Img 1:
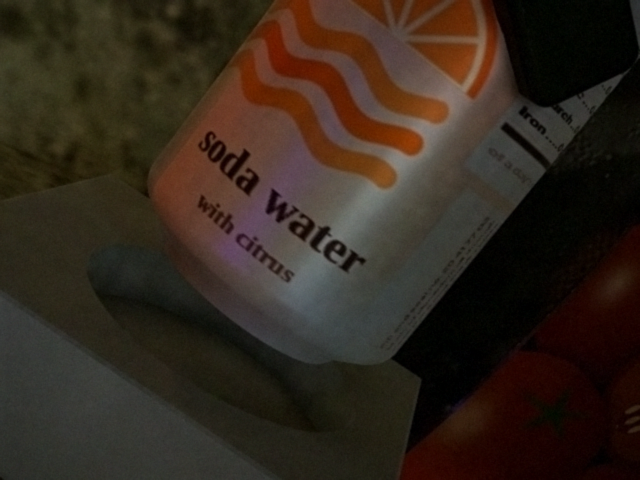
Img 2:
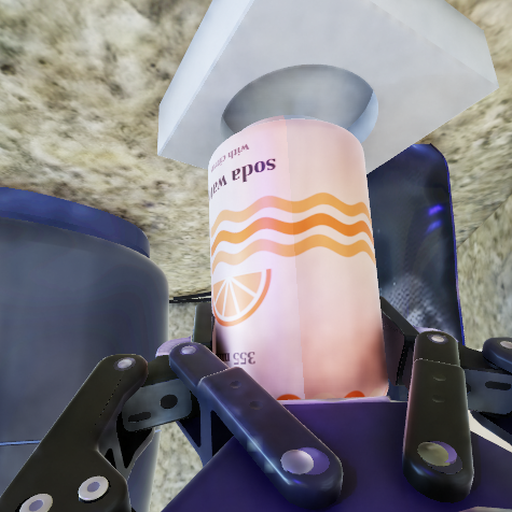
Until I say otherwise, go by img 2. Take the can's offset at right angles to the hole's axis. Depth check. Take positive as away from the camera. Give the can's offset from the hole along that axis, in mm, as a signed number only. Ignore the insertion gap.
-5.7
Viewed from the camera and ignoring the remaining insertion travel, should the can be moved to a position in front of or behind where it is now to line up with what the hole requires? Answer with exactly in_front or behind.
behind
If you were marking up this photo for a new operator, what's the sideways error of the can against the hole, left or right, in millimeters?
Left, 6.9 mm
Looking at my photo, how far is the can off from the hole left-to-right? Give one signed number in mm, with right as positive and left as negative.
-6.9 mm
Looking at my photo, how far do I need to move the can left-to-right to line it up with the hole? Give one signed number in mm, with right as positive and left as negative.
+6.9 mm
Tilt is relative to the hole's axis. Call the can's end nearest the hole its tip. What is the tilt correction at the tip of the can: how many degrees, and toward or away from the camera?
7° away from the camera
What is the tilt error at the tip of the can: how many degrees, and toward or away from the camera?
7° toward the camera
